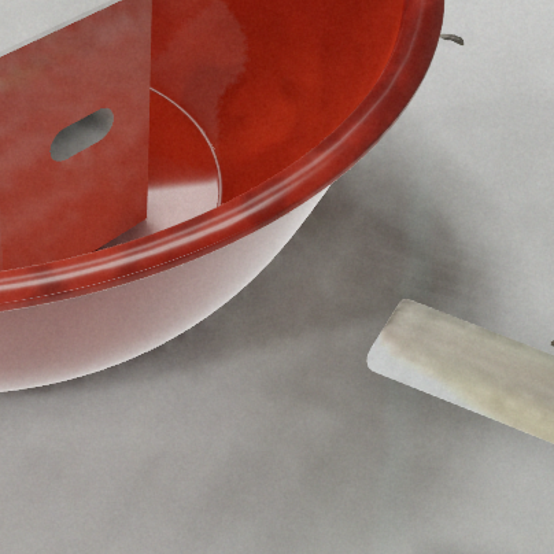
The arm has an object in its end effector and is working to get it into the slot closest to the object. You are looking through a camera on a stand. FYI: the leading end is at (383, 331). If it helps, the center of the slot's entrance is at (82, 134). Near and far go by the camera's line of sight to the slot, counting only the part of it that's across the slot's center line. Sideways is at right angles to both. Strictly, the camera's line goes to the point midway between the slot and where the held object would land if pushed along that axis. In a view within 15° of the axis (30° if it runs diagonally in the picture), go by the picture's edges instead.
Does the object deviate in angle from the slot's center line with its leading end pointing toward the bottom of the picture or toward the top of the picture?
Down

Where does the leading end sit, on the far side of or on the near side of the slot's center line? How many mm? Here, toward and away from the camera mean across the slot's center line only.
2.9 mm to the near side

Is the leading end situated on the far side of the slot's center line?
No

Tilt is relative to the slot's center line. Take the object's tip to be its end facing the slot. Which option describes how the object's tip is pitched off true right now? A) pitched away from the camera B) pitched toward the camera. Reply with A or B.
B
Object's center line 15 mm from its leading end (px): (487, 371)
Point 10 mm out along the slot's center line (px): (122, 159)

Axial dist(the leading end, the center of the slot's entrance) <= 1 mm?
No
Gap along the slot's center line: 65.7 mm
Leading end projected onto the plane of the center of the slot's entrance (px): (70, 133)
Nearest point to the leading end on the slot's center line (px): (393, 329)
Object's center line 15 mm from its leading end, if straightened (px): (474, 389)
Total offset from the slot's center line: 3.1 mm
